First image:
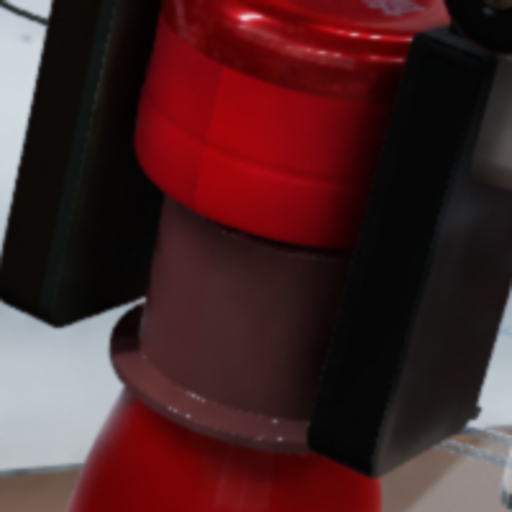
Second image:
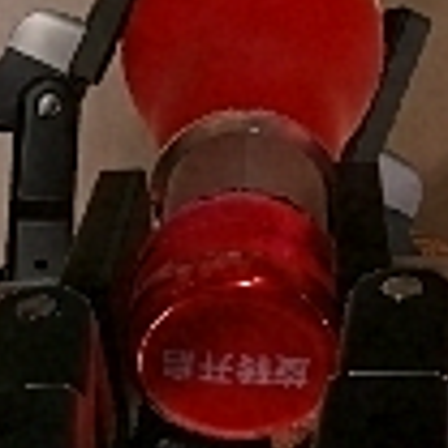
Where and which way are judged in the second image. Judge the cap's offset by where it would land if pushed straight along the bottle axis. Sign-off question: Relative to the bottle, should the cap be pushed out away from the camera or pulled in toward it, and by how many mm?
In toward the camera, 1.7 mm

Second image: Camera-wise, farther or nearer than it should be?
Farther

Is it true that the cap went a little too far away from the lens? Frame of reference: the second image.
Yes
